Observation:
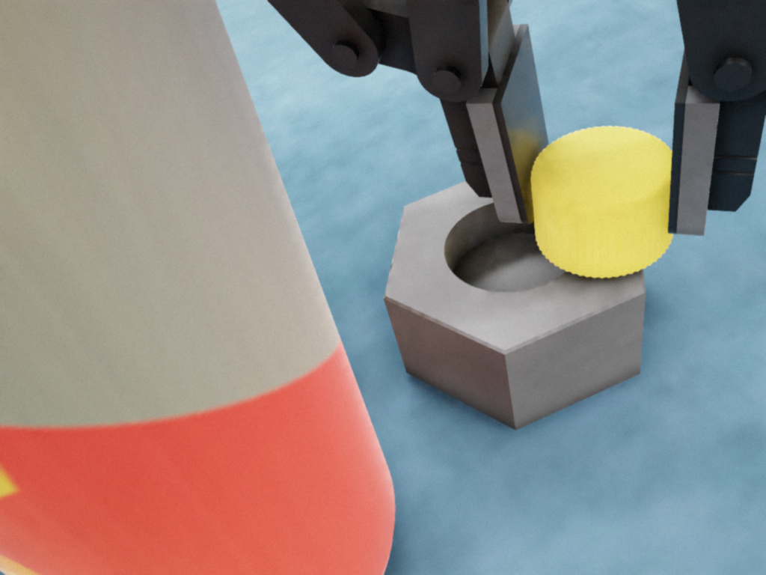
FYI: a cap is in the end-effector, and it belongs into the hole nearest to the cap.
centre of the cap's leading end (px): [602, 230]
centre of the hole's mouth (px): [511, 242]
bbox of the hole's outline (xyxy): [444, 199, 581, 292]
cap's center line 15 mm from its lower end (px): [602, 178]
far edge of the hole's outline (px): [511, 199]
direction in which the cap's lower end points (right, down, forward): [0.22, 0.67, 0.71]
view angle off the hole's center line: 47.5°
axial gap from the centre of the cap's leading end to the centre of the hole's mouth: 1.0 mm
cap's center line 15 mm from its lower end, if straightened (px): [602, 177]
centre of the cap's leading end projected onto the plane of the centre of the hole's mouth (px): [602, 234]
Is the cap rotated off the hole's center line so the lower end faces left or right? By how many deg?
right, 0.6°
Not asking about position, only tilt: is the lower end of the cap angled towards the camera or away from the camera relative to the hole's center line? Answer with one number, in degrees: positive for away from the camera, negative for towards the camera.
1.2
